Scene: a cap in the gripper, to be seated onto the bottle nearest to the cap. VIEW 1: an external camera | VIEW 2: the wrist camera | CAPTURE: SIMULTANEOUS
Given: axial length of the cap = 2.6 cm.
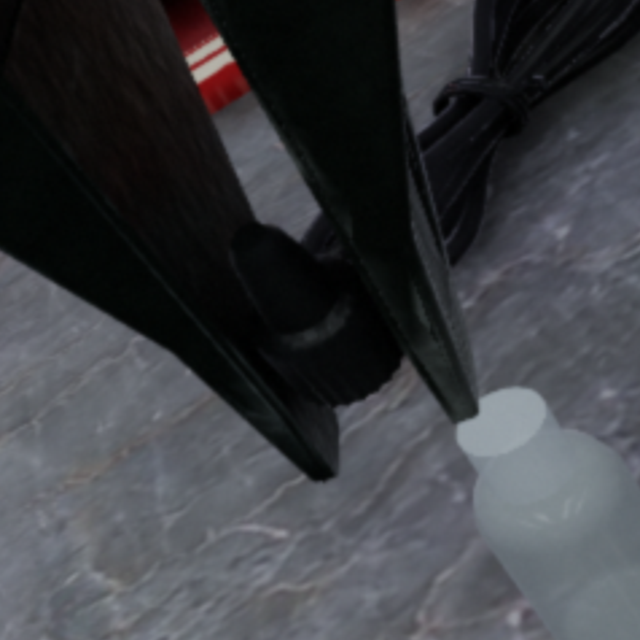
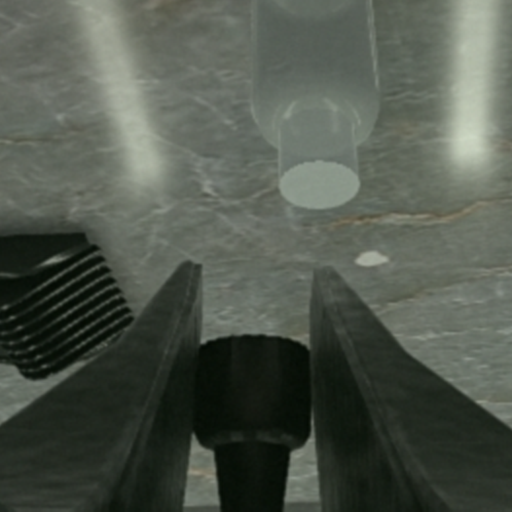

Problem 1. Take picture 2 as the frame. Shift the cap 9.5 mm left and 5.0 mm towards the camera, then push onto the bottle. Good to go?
Not yet. That move goes the wrong way. Swing the cap's rear end 11.1 degrees towards the camera, pivoting on its leading end. Move the cap 9.5 mm right and 5.0 mm towards the camera. Then push it straight on.
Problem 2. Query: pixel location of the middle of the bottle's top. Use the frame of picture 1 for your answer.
(500, 421)
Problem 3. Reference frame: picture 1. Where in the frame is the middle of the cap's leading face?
(348, 355)
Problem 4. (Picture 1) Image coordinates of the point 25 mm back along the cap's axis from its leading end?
(250, 240)
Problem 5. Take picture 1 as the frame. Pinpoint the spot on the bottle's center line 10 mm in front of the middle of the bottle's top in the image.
(465, 370)
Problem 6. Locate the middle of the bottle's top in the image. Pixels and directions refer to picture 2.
(319, 185)
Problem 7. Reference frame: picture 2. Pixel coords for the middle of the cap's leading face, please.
(253, 351)
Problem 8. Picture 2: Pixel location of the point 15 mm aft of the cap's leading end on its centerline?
(252, 468)
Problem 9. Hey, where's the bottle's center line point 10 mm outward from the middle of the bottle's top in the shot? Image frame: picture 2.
(321, 244)
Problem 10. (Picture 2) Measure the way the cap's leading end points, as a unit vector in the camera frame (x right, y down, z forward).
[0.00, -0.86, 0.50]
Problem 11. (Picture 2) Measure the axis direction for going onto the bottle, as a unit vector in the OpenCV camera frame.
[0.00, -0.75, 0.66]
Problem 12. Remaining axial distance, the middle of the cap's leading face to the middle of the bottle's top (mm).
23.4 mm
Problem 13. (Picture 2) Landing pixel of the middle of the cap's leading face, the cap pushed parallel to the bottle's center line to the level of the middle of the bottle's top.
(254, 206)
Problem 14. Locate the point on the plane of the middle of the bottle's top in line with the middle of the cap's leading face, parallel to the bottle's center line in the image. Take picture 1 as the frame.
(433, 475)
